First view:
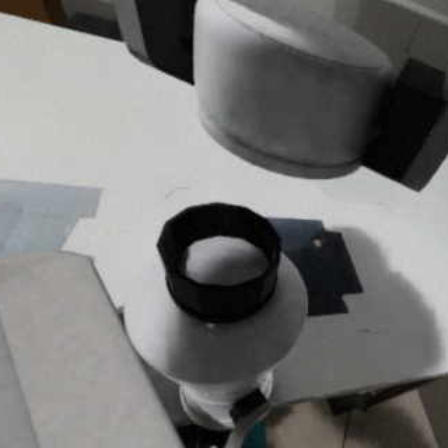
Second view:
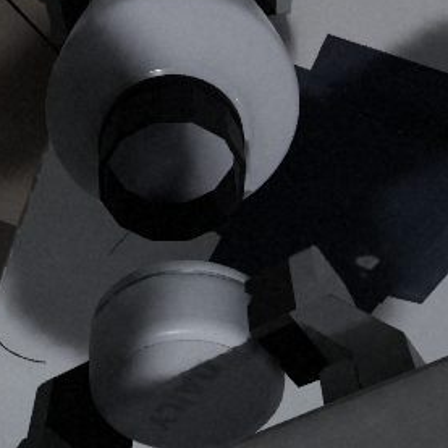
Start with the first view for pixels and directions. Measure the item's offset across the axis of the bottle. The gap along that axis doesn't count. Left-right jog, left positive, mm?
14.1 mm
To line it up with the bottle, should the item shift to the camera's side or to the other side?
the camera's side
